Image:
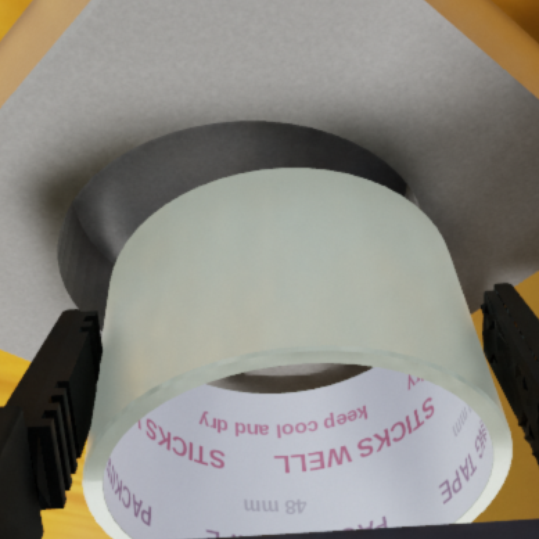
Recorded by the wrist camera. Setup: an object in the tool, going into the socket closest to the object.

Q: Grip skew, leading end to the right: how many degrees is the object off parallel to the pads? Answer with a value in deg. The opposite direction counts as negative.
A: -2
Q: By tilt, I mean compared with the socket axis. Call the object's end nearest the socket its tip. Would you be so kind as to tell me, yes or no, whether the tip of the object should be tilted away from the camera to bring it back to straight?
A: No
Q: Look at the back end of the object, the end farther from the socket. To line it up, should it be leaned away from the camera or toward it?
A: Away
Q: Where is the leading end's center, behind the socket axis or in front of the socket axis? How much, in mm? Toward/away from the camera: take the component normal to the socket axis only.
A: 8.6 mm behind
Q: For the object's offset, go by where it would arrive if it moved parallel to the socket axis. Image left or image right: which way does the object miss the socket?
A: Image right
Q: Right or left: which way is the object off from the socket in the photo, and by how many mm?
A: Right, 8.6 mm
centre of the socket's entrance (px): [245, 263]
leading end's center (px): [282, 298]
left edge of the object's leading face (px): [111, 312]
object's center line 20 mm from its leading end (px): [289, 366]
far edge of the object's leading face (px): [287, 401]
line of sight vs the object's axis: 49°
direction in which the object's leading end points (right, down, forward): [-0.07, -0.58, 0.81]
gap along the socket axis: 4.7 mm
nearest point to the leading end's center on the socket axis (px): [245, 278]
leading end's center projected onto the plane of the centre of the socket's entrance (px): [281, 283]
